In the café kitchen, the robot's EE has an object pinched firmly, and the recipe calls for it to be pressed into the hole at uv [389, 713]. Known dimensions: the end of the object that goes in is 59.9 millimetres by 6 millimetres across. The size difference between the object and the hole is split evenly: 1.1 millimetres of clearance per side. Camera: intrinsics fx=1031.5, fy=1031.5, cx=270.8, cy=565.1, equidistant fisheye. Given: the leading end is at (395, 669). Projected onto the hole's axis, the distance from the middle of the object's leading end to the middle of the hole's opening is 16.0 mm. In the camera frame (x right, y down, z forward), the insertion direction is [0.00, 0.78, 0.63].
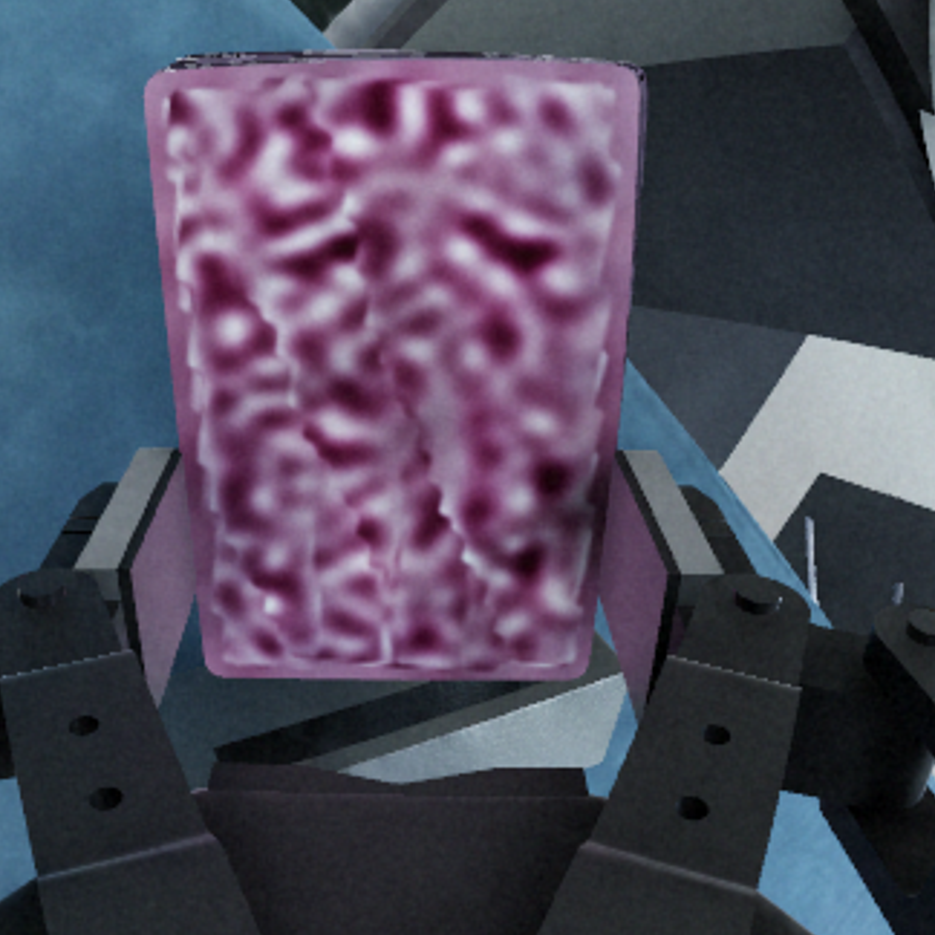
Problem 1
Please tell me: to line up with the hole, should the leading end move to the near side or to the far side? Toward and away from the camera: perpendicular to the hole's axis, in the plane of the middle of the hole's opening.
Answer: far side

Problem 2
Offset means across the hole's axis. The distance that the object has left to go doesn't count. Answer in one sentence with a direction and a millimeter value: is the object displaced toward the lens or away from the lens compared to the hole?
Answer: It is displaced 6 mm toward the lens.

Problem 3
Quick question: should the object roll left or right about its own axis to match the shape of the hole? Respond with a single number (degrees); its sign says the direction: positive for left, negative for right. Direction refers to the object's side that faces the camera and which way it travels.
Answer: -28

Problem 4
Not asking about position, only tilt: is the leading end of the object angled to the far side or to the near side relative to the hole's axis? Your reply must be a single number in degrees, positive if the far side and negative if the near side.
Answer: -6

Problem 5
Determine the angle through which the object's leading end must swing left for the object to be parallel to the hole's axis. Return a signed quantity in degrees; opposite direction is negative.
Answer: 4

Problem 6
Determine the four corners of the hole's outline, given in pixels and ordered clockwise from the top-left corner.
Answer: (210, 748), (527, 650), (551, 679), (227, 784)

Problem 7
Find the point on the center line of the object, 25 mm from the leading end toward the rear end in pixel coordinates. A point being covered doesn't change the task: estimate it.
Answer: (399, 531)

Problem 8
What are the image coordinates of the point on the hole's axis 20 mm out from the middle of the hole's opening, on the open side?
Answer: (399, 627)

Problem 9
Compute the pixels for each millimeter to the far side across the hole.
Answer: 4.3

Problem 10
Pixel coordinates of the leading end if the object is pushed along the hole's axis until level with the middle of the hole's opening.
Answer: (387, 737)

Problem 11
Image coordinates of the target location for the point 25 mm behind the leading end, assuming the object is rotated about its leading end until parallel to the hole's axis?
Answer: (410, 542)

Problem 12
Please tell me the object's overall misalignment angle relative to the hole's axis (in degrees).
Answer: 7
